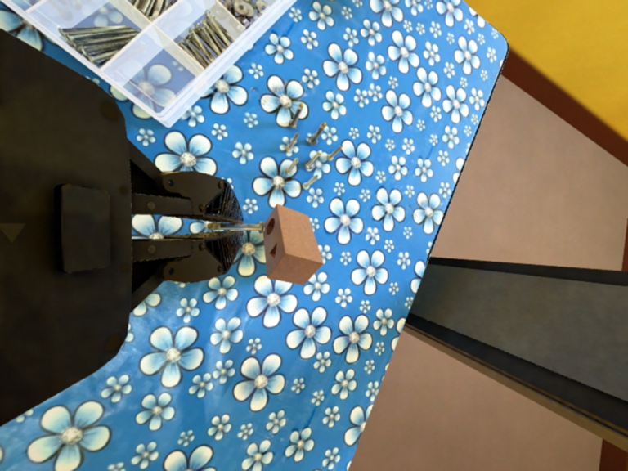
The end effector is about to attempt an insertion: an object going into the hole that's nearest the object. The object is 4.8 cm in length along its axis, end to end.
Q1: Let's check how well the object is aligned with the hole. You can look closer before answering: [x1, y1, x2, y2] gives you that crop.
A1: [190, 170, 290, 270]
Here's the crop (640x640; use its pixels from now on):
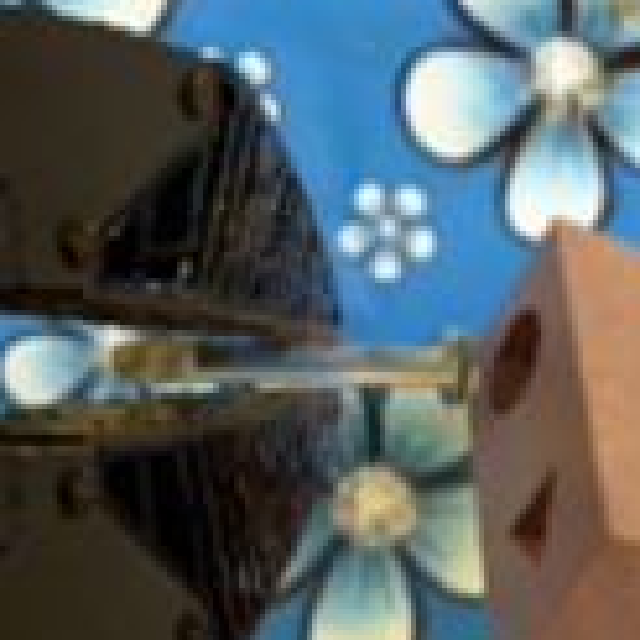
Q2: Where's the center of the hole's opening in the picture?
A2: (514, 362)
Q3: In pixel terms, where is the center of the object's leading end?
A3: (471, 367)
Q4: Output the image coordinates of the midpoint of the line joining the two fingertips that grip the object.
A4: (310, 364)
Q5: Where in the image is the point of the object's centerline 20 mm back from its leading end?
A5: (333, 365)
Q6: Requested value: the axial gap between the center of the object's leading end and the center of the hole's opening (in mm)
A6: 3.0
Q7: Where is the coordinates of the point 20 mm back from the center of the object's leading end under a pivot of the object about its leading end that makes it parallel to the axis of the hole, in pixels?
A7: (338, 326)
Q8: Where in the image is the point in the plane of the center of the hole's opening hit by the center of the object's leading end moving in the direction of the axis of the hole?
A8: (490, 373)
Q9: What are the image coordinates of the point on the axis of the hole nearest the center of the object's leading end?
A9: (494, 355)
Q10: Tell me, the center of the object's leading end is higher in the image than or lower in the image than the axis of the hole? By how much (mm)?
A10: 2.7 mm lower
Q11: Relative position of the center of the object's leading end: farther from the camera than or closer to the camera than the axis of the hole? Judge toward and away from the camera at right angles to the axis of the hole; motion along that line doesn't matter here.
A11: Farther
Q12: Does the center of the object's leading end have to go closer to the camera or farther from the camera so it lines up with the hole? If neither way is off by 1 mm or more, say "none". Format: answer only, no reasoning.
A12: Closer
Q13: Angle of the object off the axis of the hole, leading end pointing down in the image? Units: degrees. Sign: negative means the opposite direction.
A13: -15
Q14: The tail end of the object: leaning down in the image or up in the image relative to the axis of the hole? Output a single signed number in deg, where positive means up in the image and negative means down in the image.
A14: -15
